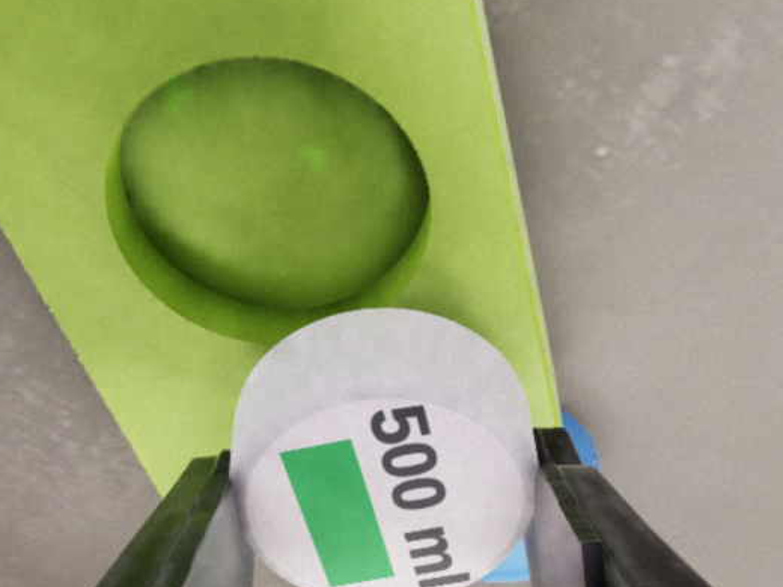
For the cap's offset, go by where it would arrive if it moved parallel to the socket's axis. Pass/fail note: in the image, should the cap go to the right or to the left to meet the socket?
To the left
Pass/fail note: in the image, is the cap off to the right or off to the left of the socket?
Off to the right
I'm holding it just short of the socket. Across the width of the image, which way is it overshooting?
To the right.
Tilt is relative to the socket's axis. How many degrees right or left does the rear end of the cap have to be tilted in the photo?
3° left.
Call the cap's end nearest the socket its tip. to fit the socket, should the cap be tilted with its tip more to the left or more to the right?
right
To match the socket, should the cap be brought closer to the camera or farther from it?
Closer
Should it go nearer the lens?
Yes
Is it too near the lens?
No
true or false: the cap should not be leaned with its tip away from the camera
true
